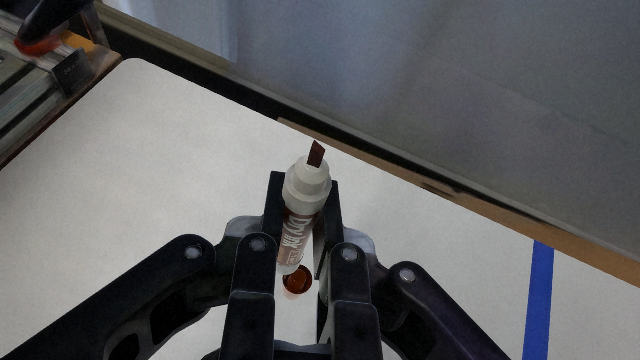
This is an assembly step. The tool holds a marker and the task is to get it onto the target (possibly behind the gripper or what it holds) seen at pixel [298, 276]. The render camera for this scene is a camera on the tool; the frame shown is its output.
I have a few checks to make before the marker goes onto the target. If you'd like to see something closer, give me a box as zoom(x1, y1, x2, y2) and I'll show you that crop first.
zoom(230, 210, 330, 310)
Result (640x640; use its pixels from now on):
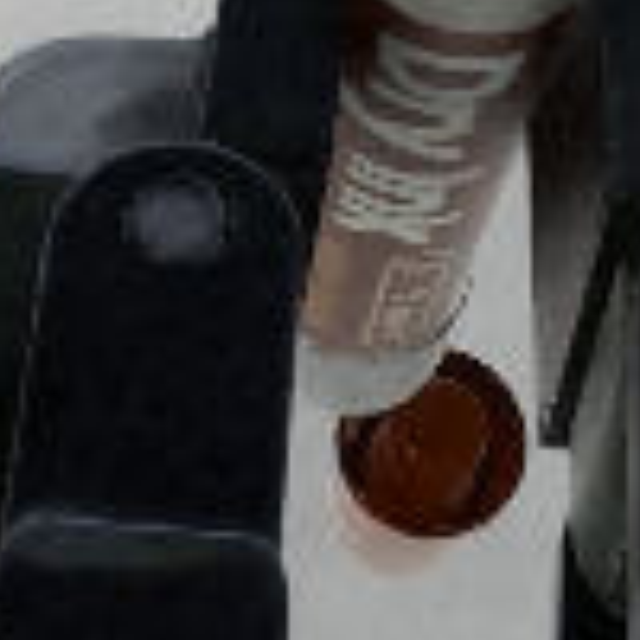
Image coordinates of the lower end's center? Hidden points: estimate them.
(348, 316)
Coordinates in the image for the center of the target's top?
(440, 423)
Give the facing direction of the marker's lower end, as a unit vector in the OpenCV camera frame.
[-0.18, 0.49, 0.86]
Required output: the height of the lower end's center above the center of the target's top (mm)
8
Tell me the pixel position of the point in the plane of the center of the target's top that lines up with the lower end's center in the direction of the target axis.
(339, 345)
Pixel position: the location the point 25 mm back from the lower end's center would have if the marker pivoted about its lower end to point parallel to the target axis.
(380, 217)
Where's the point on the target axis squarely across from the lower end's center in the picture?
(453, 397)
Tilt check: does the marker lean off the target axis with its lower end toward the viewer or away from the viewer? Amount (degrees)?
1 deg away
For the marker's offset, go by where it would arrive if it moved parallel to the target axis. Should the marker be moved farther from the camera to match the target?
No
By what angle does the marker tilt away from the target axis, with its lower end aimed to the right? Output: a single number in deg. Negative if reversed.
0
